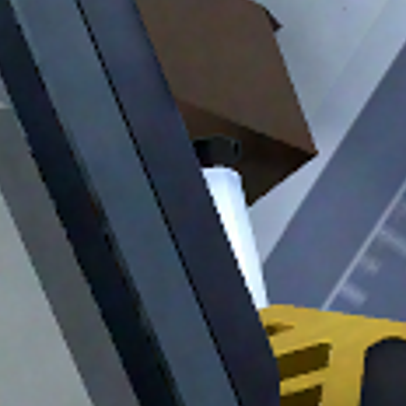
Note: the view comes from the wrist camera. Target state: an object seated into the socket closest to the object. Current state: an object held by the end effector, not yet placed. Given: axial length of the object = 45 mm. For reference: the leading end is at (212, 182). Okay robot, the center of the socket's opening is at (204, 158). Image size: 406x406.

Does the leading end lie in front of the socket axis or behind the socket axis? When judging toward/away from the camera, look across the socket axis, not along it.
In front
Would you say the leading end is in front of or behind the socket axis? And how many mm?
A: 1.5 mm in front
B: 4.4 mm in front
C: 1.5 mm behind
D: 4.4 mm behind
B
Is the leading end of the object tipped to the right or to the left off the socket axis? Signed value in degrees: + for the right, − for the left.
6
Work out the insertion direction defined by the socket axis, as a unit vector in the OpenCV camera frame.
[-0.26, -0.84, 0.48]
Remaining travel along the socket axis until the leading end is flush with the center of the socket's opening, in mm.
7.4 mm
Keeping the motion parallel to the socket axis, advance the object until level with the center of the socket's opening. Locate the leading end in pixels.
(200, 142)
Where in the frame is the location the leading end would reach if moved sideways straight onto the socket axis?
(216, 197)
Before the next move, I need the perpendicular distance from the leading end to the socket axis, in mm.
4.4 mm
